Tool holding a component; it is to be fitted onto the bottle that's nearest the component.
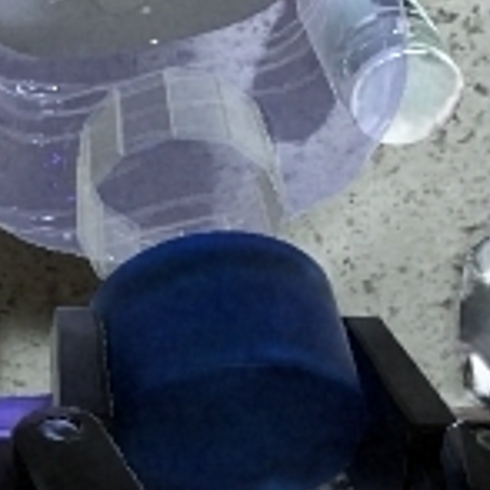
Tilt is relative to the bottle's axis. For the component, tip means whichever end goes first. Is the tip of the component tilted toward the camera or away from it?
toward

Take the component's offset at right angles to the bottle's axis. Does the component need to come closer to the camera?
Yes.

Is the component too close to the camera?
No.

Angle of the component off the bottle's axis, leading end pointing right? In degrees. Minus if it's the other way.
-1

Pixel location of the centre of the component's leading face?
(208, 313)

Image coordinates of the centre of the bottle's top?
(182, 224)

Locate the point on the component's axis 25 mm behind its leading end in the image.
(229, 439)

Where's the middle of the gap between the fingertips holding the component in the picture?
(211, 359)

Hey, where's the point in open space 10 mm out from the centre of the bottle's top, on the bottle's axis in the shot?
(187, 259)

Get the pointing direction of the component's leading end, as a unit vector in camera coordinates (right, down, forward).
[-0.05, -0.74, 0.67]

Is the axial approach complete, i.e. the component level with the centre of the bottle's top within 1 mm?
no

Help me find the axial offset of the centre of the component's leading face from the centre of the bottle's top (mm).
9 mm

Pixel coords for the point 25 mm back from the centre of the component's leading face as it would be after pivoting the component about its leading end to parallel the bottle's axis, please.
(225, 419)

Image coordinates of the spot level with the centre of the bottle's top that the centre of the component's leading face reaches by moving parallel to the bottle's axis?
(203, 280)
